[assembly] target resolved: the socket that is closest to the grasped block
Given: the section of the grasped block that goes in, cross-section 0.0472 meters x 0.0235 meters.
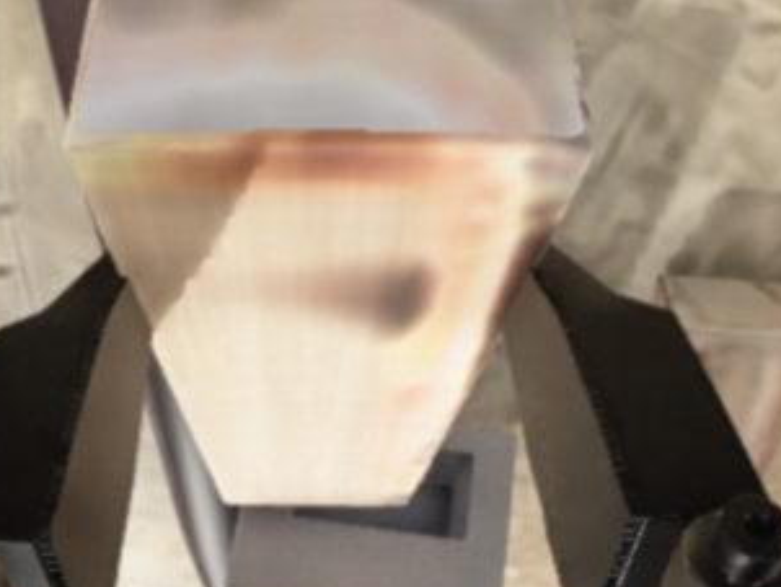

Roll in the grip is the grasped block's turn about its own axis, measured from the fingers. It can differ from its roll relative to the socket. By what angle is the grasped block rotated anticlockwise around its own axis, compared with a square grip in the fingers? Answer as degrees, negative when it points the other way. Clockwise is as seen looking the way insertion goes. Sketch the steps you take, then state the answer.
Across its leading end, its midline runs from (225, 460) to (406, 462)
Square in the fingers, that would run from (225, 463) to (406, 459)
So it's rolled about 2° clockwise
Final answer: -2
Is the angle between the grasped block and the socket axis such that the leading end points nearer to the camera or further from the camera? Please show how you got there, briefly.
If it were straight, the grasped block would be seen about 16° from end-on
It's seen about 14° from end-on
Its tail end leans 16 - 14 = 2° nearer to the camera, so its leading end points further from the camera
Final answer: further
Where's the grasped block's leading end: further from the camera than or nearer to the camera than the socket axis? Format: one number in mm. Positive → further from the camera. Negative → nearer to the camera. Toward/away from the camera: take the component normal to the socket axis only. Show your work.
Leading end at (316, 461), socket at (382, 484)
Gap along the axis ≈ 6.2 mm
Pushed straight in, it lands at (315, 468)
Its miss has a component of 4.4 px further from the camera
Scale that way ≈ 3.62 px/mm
Offset = 4.4 / 3.62 = 1.2 mm
Final answer: 1.2
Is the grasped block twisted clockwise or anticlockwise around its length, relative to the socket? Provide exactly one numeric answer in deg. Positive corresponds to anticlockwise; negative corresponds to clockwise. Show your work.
Across its leading end, its midline runs from (225, 460) to (406, 462)
Matched to the socket, that would run from (227, 447) to (405, 475)
So it's rolled about 9° anticlockwise
Final answer: 9
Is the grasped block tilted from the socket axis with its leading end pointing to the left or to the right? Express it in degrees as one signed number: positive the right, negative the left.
0
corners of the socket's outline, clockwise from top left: (301, 428), (475, 453), (466, 540), (286, 515)
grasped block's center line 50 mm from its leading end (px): (318, 403)
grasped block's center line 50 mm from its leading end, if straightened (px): (318, 395)
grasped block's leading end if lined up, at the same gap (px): (384, 478)
